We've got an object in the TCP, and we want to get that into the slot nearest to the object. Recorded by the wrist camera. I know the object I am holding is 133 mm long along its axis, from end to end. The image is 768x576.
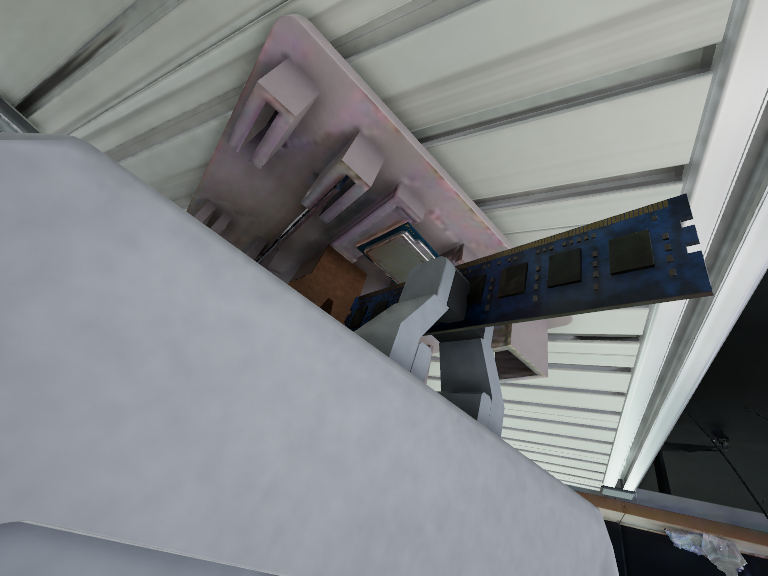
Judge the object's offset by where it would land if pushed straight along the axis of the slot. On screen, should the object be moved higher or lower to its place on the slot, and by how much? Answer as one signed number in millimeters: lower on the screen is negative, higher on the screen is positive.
+4 mm

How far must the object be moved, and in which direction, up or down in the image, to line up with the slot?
4 mm up

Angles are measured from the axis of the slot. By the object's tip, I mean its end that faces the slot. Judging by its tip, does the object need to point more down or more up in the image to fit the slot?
down

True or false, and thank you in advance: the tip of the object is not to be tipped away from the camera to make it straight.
True

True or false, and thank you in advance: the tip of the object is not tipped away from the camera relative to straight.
False

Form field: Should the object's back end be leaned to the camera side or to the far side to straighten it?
The back end should be leaned 1.6° to the far side.

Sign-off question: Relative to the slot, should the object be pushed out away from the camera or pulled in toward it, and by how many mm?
In toward the camera, 3 mm
